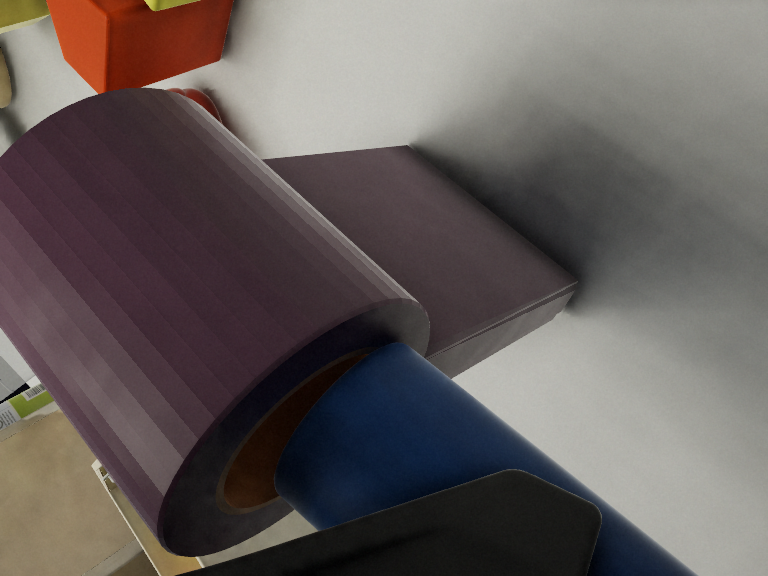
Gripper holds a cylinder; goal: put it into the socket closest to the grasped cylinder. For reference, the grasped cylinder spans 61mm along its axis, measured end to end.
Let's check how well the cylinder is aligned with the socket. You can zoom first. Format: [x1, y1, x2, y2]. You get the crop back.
[140, 210, 500, 570]
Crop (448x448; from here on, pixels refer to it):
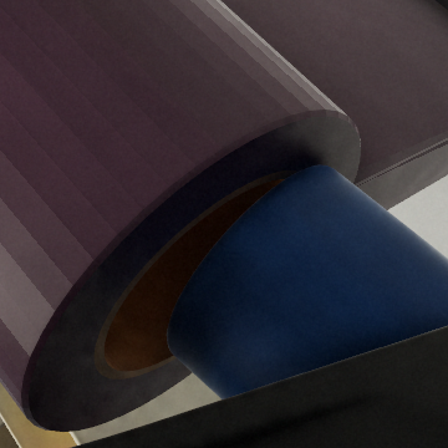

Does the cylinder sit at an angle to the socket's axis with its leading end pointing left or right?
Left

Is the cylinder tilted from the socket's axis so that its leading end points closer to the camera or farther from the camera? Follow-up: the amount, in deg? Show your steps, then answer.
Leading end at (251, 256)
10 mm back along its center line: (312, 310)
If it were straight, that would be at (307, 315)
The difference has a component of 0.9 px farther from the camera
At about 2.19 px/mm, that's 0.9 / 2.19 = 0.4 mm
Its tail end leans asin(0.4 / 10) = 2° that way, so its leading end points closer to the camera
Answer: Closer, 2 degrees
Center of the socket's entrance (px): (211, 278)
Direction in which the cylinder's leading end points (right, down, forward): [-0.74, -0.58, 0.35]
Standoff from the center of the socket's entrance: 1.1 mm
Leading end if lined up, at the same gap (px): (217, 284)
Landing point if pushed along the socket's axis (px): (245, 250)
